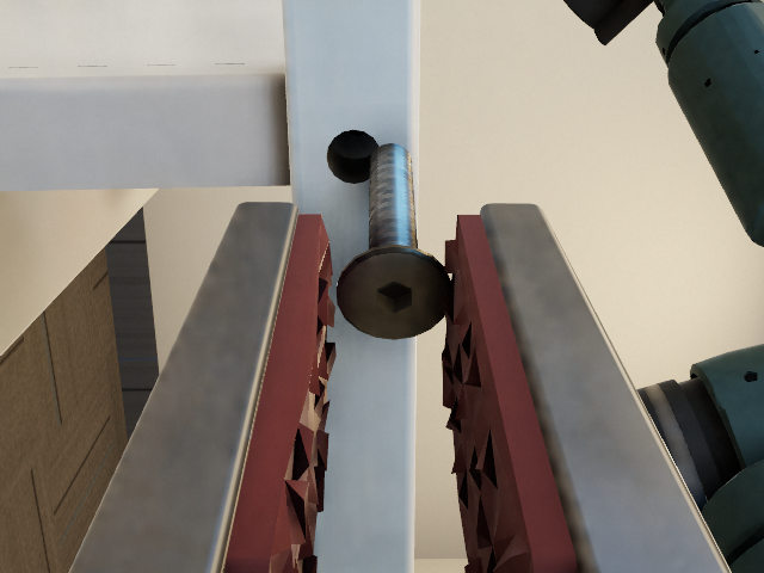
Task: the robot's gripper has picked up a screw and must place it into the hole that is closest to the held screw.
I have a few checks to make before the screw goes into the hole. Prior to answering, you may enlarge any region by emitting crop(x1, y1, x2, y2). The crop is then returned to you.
crop(270, 40, 560, 330)
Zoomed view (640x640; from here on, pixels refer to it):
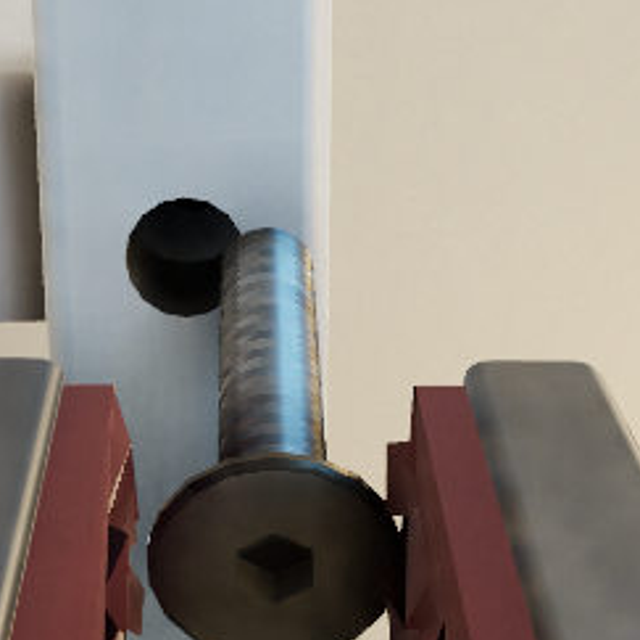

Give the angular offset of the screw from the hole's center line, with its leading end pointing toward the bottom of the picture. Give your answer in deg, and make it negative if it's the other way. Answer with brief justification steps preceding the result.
Leading end at (266, 264)
20 mm back along its center line: (272, 486)
If it were straight, that would be at (282, 383)
The difference has a component of 107.1 px toward the bottom of the picture
At about 22.54 px/mm, that's 107.1 / 22.54 = 4.8 mm
Its rear end leans asin(4.8 / 20) = 14° that way, so its leading end points toward the top of the picture
Answer: -14

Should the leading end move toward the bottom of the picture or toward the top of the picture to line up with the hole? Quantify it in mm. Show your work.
Leading end at (266, 264), hole at (185, 258)
Gap along the axis ≈ 2.6 mm
Pushed straight in, it lands at (265, 251)
Its miss has a component of 5.8 px toward the top of the picture
Scale that way ≈ 18.61 px/mm
Offset = 5.8 / 18.61 = 0.3 mm
Answer: down, 0.3 mm
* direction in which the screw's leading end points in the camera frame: [0.00, -0.60, 0.80]
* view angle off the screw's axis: 28 degrees
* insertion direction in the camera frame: [-0.02, -0.39, 0.92]
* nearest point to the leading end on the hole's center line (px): (185, 270)
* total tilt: 14 degrees
